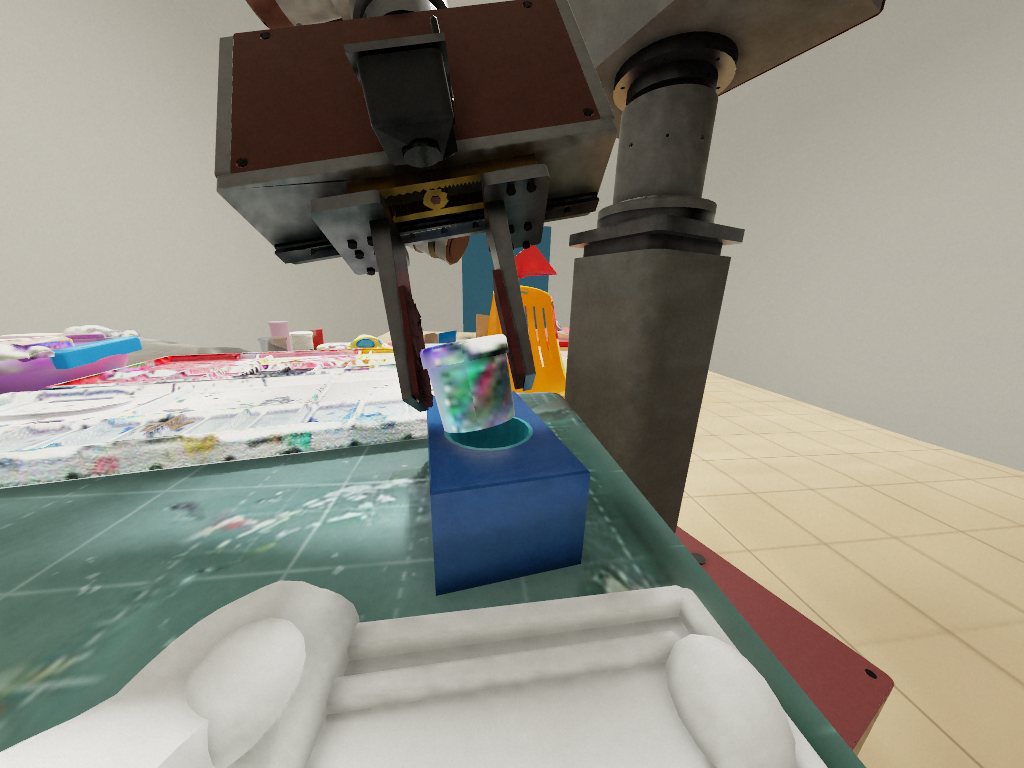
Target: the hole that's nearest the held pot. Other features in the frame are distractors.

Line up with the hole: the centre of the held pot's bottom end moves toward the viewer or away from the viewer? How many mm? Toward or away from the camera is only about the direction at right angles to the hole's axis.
0.4 mm away
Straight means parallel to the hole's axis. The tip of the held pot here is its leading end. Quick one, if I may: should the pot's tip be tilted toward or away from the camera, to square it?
Away
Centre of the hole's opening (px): (488, 429)
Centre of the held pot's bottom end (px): (479, 421)
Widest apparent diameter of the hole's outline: 81 px
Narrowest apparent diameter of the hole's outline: 34 px
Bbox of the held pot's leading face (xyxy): [444, 410, 515, 432]
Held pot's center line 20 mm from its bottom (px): (469, 370)
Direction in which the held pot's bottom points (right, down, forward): [0.19, 0.97, 0.12]
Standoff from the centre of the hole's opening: 3.8 mm
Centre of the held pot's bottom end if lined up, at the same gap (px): (488, 420)
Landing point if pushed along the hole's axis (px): (480, 429)
